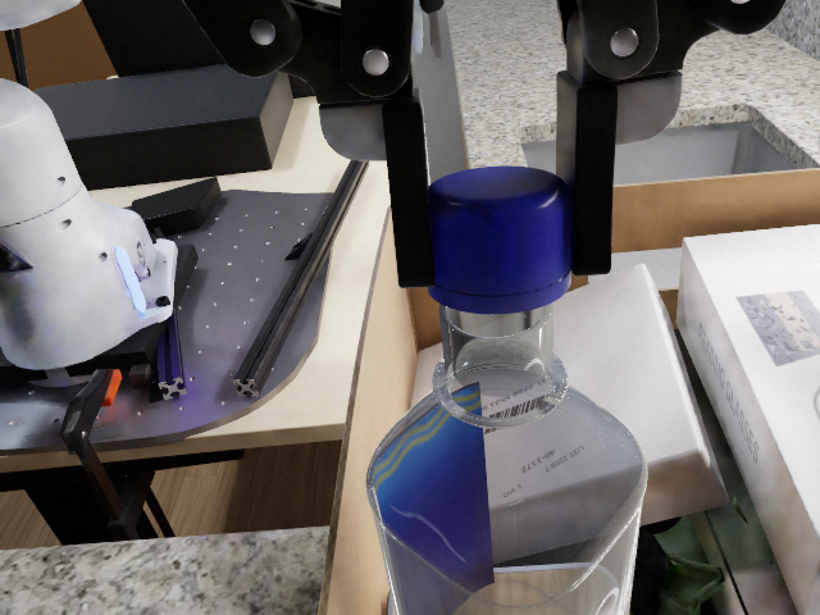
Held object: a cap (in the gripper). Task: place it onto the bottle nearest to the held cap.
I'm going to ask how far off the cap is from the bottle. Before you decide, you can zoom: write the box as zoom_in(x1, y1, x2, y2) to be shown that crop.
zoom_in(350, 90, 650, 390)
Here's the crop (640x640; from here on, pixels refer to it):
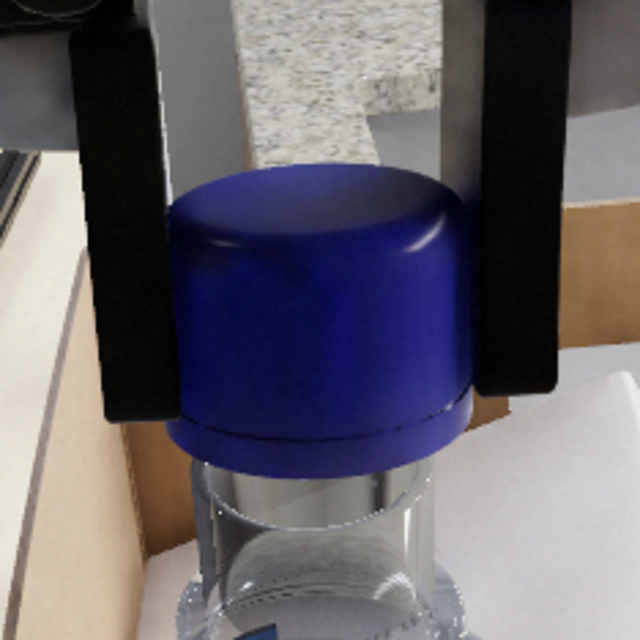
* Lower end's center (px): [315, 412]
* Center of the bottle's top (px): [310, 463]
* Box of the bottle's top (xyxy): [190, 397, 433, 538]
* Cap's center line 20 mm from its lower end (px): [309, 219]
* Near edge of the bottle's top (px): [314, 539]
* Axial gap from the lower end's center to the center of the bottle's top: 7.3 mm
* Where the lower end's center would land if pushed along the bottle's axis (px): [318, 471]
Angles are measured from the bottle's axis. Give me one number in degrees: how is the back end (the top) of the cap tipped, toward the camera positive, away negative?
-9.5°
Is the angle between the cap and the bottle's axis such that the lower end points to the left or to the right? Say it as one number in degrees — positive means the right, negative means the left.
-0.6
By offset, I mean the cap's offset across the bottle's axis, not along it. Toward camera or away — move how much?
1.5 mm away from the camera.
